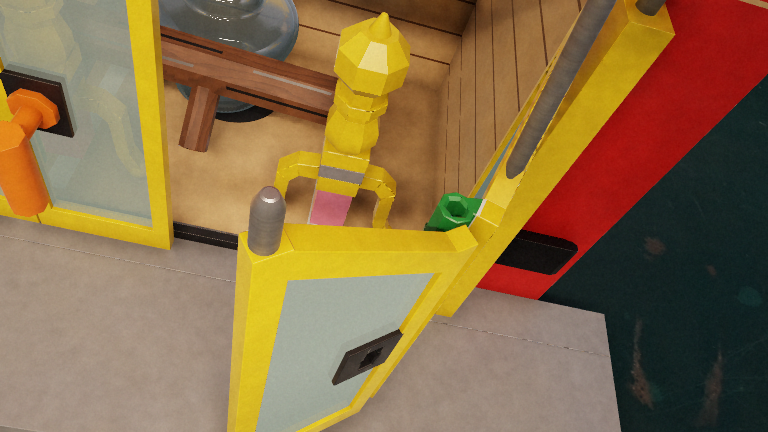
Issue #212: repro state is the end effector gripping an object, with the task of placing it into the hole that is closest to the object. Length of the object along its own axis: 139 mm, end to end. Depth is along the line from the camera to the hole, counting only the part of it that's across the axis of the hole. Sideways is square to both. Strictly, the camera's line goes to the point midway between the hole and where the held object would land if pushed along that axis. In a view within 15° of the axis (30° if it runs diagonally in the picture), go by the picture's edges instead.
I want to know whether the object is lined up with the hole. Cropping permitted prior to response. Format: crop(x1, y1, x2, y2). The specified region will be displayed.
crop(390, 50, 620, 280)
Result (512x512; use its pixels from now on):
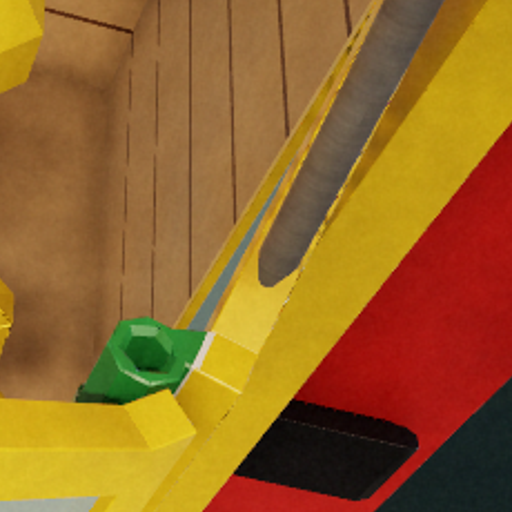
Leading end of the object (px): [266, 282]
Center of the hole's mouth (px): [149, 349]
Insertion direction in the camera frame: [-0.24, 0.56, 0.80]
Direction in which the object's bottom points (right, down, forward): [-0.13, 0.53, 0.84]
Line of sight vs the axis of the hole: 41.3 degrees
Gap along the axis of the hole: 16 mm
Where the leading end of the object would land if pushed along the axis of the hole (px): [205, 371]
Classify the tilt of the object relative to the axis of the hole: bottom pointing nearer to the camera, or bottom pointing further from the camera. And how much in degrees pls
Further, 5.4 degrees
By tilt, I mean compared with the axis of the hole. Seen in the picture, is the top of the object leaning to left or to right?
left
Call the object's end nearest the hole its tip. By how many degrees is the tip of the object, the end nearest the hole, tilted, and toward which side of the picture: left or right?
4.4° to the right
